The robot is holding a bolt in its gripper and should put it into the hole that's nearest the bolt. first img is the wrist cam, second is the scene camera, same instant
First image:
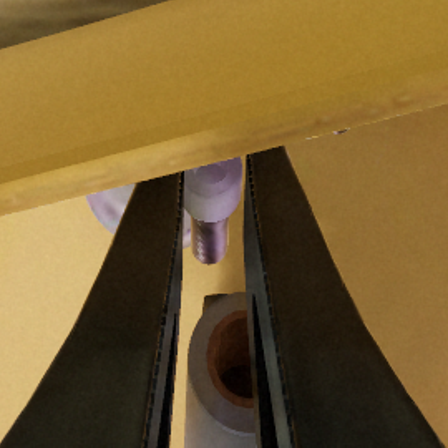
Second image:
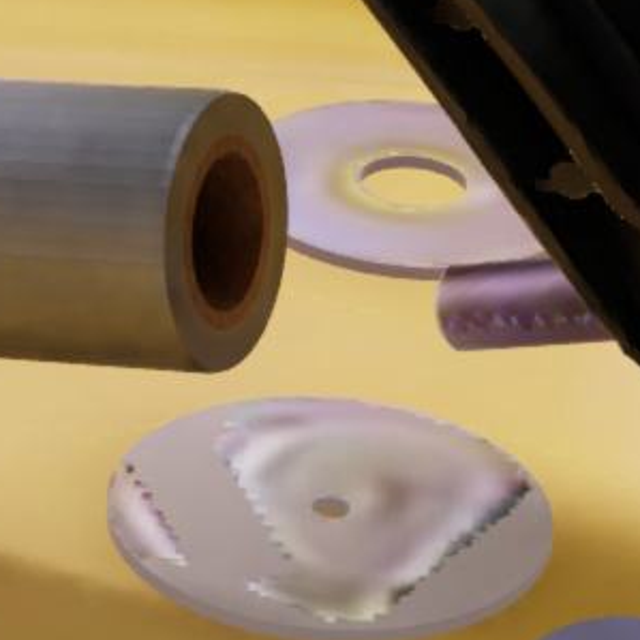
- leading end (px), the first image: (209, 245)
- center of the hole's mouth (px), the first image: (248, 355)
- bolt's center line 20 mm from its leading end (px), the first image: (210, 175)
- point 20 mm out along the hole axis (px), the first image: (256, 275)
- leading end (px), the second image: (450, 308)
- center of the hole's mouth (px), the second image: (227, 232)
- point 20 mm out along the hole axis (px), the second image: (497, 248)
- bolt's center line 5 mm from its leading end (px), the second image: (515, 303)
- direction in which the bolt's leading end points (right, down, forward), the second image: [-0.93, 0.08, 0.37]
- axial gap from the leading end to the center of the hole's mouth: 12.3 mm
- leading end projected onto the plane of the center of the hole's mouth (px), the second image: (289, 297)
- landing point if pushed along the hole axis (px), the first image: (207, 293)

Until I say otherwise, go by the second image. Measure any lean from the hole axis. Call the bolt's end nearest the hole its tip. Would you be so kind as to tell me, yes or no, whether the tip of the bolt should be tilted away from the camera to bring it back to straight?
No

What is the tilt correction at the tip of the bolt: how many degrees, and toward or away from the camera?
3° toward the camera

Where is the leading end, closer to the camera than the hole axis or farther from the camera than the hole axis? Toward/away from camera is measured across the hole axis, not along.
farther

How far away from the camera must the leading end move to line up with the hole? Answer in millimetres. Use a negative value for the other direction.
-10.6
